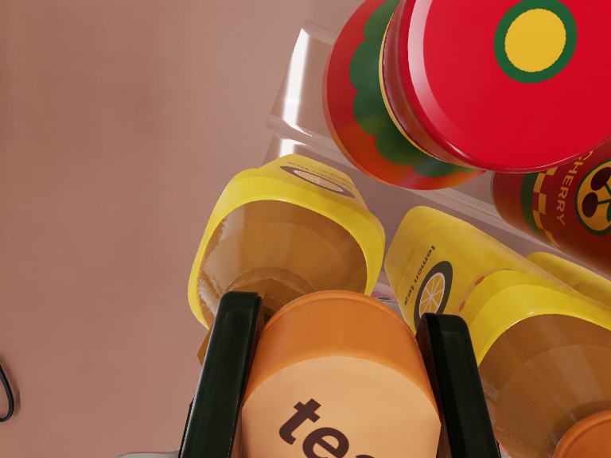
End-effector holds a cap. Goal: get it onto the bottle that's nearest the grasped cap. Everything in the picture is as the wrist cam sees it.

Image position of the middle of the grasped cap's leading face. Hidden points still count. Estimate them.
[336, 362]
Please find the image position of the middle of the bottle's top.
[256, 360]
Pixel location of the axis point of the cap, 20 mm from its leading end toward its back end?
[338, 442]
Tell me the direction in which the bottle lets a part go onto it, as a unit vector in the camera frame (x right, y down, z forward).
[0.05, -0.22, 0.98]
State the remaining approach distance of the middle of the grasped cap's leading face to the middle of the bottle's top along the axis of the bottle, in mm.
9 mm
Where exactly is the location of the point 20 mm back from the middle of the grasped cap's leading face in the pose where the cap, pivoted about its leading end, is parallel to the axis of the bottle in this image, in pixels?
[339, 432]
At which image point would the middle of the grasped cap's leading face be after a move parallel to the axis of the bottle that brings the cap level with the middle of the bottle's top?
[335, 341]
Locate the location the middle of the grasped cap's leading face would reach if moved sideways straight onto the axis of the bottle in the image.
[249, 383]
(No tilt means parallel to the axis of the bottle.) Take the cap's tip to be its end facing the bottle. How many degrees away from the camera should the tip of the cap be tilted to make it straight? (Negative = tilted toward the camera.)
5°
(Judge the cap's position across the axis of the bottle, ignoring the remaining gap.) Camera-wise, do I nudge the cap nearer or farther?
farther
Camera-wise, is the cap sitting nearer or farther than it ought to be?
nearer
